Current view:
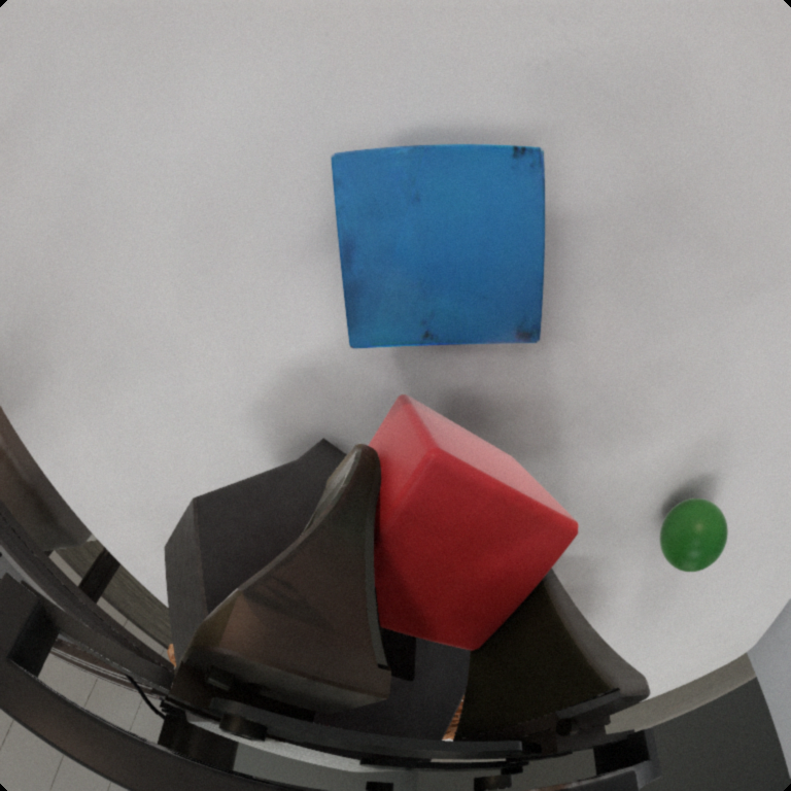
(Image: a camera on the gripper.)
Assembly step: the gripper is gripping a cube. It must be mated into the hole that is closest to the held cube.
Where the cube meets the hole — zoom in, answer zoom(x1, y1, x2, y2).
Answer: zoom(200, 331, 660, 791)
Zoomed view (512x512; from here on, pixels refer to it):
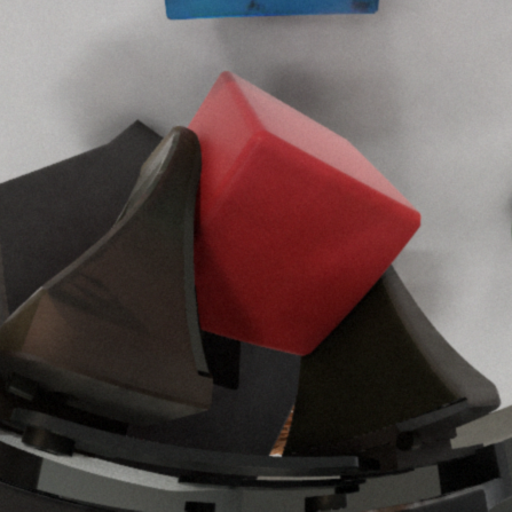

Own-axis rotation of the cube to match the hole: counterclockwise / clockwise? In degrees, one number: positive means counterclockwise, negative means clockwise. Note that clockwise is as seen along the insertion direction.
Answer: 0

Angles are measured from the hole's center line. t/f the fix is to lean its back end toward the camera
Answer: true

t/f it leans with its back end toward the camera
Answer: false

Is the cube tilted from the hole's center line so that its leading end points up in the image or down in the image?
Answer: Down

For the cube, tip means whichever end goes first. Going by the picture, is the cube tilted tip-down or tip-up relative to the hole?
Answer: tip-down

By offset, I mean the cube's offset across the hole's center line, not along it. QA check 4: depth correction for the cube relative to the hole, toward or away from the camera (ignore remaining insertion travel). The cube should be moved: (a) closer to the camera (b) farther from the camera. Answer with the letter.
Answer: b

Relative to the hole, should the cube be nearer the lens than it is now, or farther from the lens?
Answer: Farther

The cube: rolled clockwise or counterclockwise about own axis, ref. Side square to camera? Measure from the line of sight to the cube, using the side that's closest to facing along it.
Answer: Counterclockwise

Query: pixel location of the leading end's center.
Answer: (217, 277)

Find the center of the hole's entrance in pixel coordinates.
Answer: (181, 296)

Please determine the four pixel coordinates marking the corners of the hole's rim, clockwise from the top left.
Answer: (130, 200), (243, 265), (238, 391), (90, 335)

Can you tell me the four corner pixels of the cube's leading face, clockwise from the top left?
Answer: (142, 199), (267, 253), (306, 360), (135, 311)

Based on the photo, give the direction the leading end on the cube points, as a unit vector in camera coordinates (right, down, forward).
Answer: [-0.53, 0.84, 0.15]

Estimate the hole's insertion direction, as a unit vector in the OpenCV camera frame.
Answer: [-0.64, 0.65, 0.40]

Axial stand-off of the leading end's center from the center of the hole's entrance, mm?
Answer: 19.3 mm

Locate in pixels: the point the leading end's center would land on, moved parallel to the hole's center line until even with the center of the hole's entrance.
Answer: (177, 300)

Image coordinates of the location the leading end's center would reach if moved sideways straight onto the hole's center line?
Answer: (220, 273)

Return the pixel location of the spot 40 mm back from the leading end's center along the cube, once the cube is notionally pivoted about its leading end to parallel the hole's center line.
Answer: (325, 207)

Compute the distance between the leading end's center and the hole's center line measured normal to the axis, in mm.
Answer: 2.4 mm
